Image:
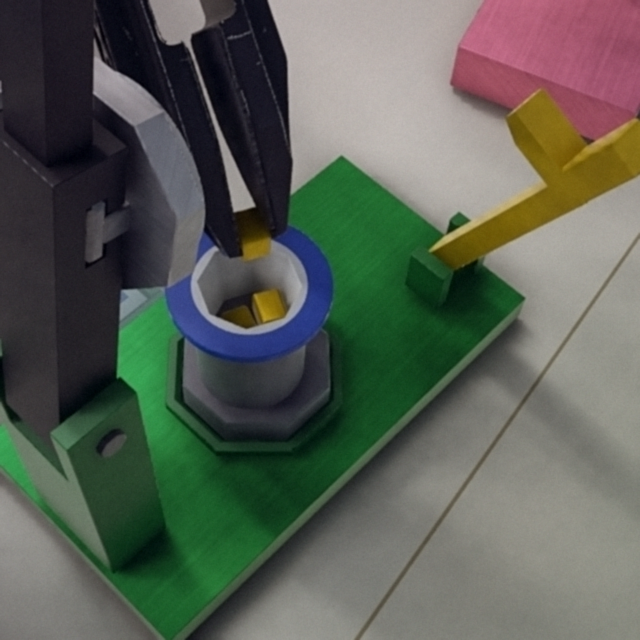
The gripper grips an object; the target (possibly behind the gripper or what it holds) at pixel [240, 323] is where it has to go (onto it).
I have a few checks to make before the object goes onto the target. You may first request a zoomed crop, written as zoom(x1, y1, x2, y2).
zoom(160, 150, 370, 360)
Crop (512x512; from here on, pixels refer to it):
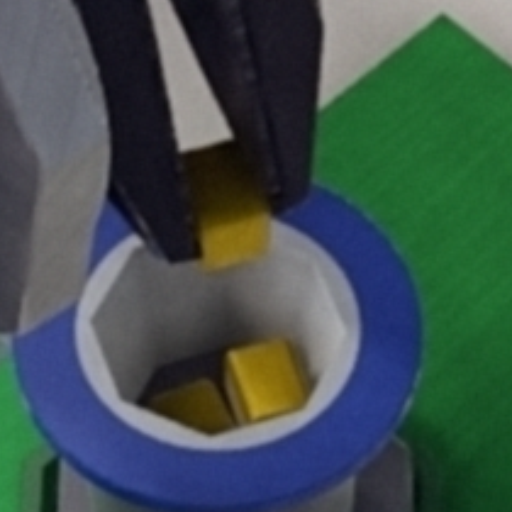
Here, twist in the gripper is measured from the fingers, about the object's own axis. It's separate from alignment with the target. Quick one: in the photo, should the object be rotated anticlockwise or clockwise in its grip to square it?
It should be rotated anticlockwise in its grip.
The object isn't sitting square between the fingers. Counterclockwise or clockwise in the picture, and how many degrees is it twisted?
Clockwise, 7°
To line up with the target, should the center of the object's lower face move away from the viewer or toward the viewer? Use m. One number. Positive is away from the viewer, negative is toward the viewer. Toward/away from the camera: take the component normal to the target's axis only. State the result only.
-0.0048
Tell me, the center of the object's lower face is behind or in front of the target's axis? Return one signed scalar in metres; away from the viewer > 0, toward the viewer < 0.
+0.0048
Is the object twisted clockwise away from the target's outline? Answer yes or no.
Yes
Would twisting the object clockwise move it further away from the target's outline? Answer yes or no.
Yes
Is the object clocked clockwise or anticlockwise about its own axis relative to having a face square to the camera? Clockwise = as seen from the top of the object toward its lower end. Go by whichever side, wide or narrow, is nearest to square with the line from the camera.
Anticlockwise
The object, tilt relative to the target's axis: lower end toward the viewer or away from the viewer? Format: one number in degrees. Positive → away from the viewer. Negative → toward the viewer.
0
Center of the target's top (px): (196, 422)
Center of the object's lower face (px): (219, 226)
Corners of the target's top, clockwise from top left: (144, 396), (209, 371), (249, 448), (183, 473)
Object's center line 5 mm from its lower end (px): (219, 198)
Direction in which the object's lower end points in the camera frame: [-0.05, 0.50, 0.86]
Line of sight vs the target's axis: 31 degrees
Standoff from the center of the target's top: 0.0319 m
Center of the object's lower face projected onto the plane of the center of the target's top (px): (222, 385)
